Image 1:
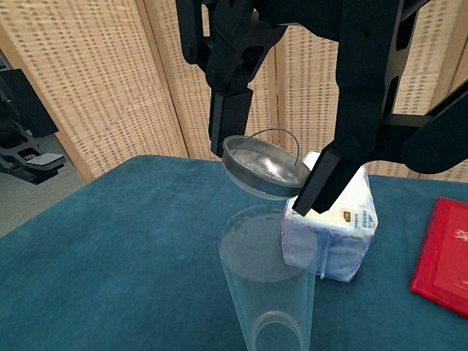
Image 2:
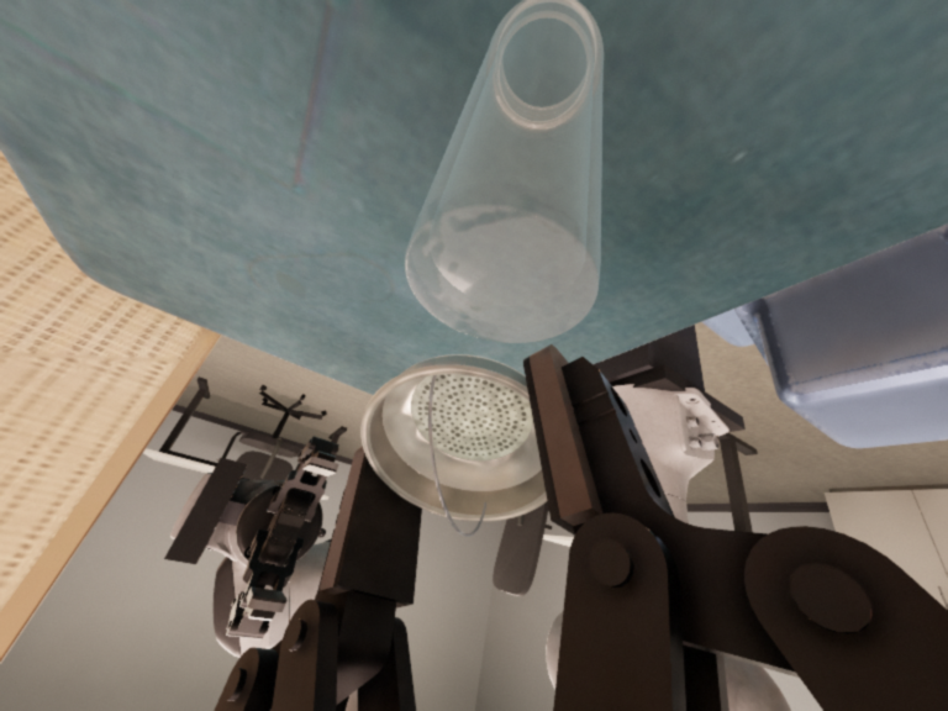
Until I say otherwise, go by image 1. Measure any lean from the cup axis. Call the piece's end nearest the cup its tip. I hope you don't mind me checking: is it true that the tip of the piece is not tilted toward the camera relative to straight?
No
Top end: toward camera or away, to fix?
toward
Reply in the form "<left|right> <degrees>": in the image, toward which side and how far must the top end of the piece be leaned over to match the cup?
left 27.9
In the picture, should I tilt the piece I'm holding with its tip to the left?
No
